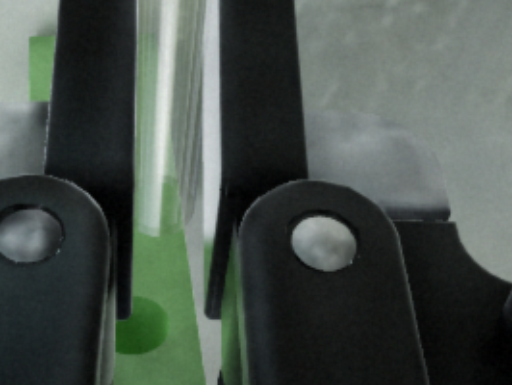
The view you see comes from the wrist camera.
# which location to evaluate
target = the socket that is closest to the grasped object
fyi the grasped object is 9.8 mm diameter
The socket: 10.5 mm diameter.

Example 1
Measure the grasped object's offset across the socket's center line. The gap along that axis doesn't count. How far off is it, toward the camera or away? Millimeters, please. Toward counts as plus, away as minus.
-8 mm

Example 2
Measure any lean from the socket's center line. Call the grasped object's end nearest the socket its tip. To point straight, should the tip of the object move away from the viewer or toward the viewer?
toward

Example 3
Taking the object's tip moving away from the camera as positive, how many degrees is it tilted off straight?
15°

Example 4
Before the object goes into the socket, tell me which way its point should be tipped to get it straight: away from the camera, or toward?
Toward

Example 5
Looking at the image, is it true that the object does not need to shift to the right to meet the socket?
Yes
